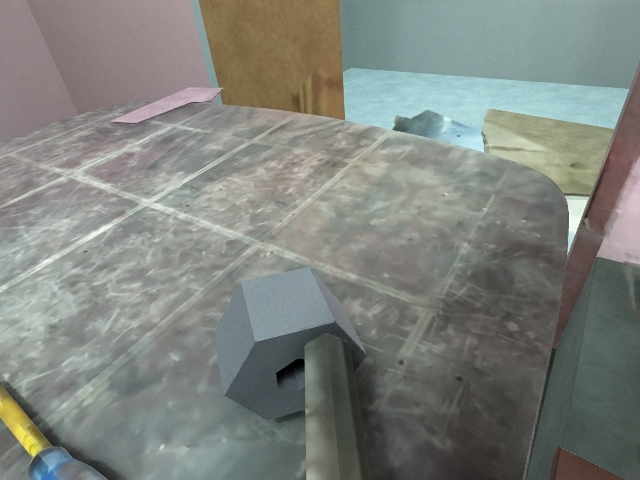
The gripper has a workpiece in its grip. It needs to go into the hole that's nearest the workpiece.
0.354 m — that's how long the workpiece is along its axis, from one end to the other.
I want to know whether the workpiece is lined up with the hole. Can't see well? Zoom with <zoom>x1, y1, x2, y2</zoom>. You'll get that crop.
<zoom>210, 230, 460, 480</zoom>
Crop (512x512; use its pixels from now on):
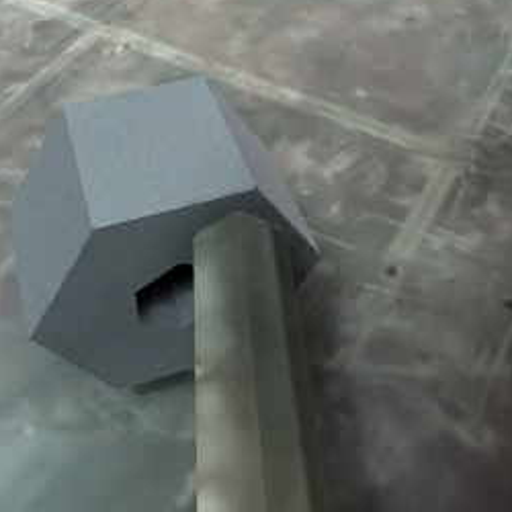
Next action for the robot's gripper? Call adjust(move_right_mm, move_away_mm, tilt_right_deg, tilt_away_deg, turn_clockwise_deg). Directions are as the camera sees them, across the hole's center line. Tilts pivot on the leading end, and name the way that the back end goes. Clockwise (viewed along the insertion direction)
adjust(-15.5, 13.5, 13, 11, 0)
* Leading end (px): (239, 246)
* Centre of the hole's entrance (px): (181, 296)
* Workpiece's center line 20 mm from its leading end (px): (245, 320)
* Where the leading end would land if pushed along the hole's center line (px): (234, 234)
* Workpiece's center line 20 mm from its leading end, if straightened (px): (272, 325)
